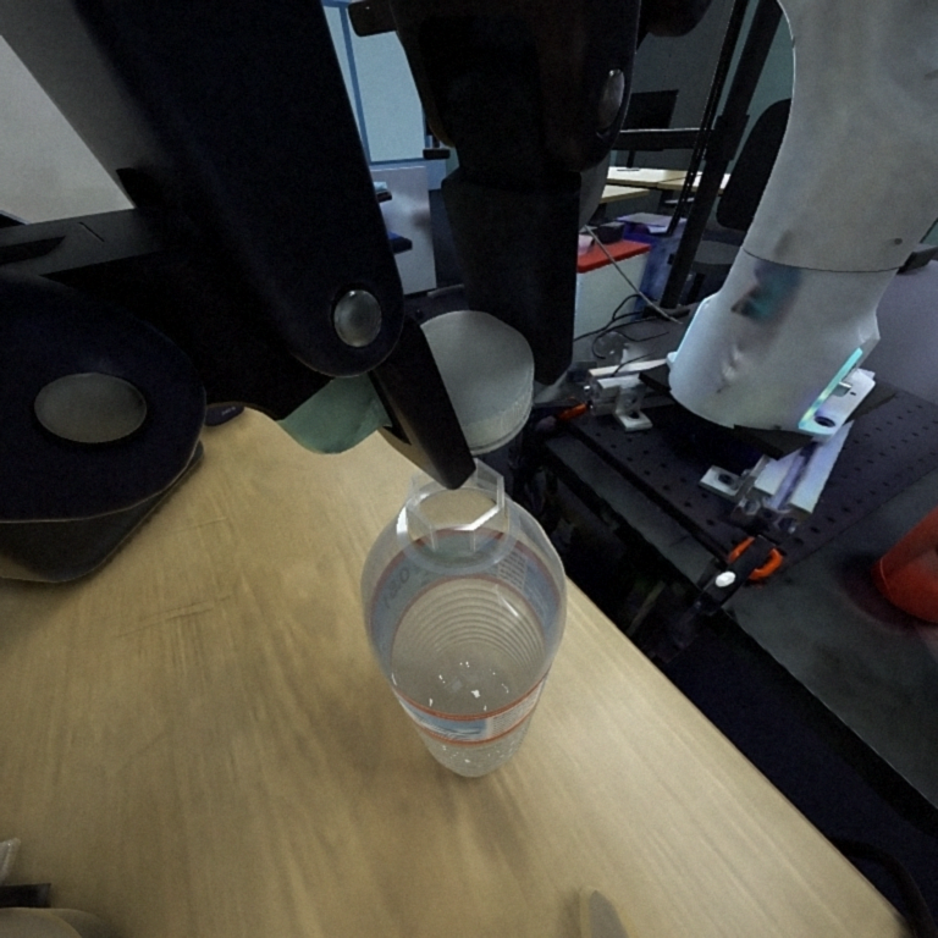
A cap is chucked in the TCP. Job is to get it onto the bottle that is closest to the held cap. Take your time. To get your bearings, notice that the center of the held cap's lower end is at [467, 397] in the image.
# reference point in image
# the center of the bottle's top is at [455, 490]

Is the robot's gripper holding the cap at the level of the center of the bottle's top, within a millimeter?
no
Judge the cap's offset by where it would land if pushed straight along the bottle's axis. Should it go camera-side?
Yes.
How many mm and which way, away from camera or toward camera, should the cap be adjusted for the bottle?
13.8 mm toward the camera.
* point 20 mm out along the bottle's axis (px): [449, 418]
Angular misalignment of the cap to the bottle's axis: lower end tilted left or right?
right
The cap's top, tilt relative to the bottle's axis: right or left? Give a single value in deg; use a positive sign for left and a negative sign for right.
+3
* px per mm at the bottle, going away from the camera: 3.2
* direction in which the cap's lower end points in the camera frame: [0.07, 0.37, 0.93]
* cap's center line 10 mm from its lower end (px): [463, 369]
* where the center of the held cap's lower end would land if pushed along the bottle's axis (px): [469, 449]
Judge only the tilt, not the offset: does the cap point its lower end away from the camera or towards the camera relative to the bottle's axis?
away
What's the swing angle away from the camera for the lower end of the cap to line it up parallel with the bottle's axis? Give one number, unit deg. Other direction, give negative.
-24
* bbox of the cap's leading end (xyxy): [404, 345, 532, 456]
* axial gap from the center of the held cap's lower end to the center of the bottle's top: 15.6 mm
